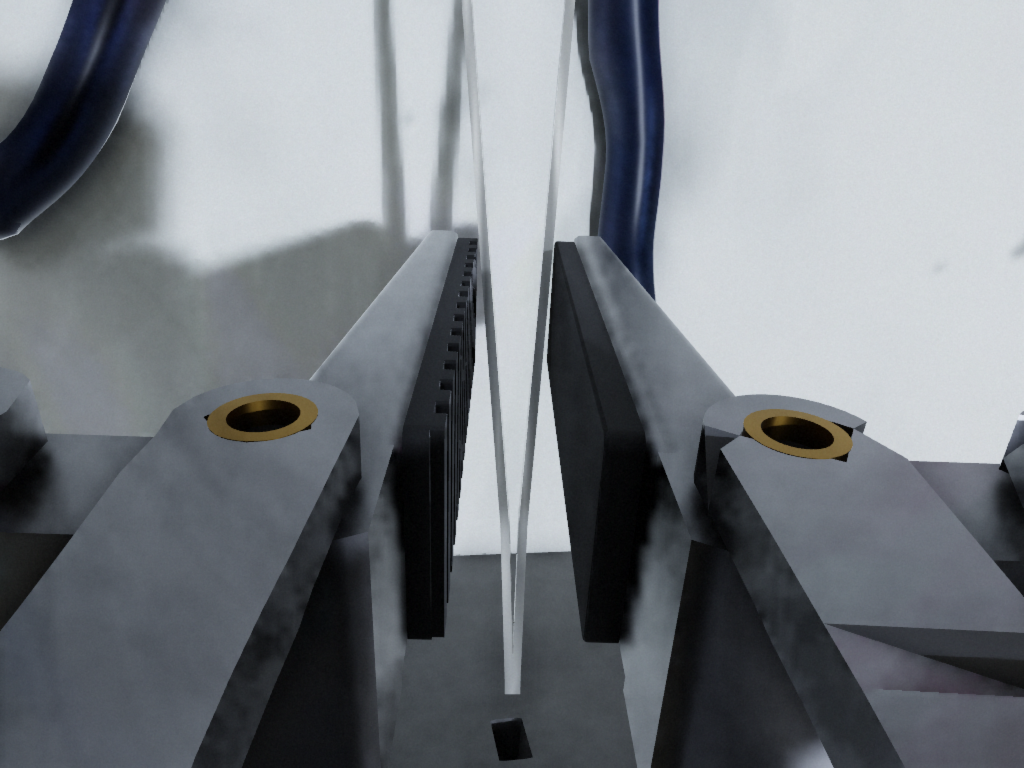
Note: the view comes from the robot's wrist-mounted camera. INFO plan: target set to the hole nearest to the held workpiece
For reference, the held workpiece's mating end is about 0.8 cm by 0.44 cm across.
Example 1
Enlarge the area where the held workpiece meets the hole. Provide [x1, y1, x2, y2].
[260, 398, 630, 768]
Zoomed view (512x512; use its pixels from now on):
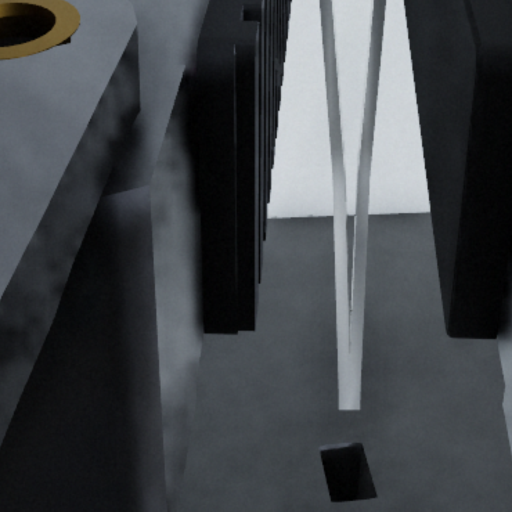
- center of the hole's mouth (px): (347, 470)
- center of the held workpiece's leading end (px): (349, 395)
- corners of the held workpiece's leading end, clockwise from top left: (339, 379), (359, 379), (360, 411), (338, 411)
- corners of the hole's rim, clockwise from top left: (318, 445), (361, 441), (377, 498), (331, 502)
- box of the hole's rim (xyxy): [318, 441, 377, 502]
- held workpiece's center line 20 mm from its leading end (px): (350, 243)
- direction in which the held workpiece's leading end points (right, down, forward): [-0.01, 0.99, 0.17]
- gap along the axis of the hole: 3 mm
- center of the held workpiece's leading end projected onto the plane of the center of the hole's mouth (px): (347, 417)
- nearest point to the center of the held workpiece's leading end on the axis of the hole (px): (348, 447)
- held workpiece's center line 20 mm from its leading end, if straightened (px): (360, 251)

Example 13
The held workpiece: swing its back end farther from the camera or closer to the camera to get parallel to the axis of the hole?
closer

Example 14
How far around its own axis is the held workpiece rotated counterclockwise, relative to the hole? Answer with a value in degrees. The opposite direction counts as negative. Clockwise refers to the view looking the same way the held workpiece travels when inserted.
-12

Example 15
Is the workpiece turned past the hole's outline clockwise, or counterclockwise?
clockwise

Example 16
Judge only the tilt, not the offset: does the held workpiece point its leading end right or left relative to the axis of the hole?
right

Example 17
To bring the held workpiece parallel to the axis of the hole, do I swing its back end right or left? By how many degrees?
4 deg right

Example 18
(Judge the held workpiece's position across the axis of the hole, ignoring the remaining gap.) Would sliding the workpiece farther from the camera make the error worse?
Yes

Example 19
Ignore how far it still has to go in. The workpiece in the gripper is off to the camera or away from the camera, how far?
Away from the camera, 9 mm.
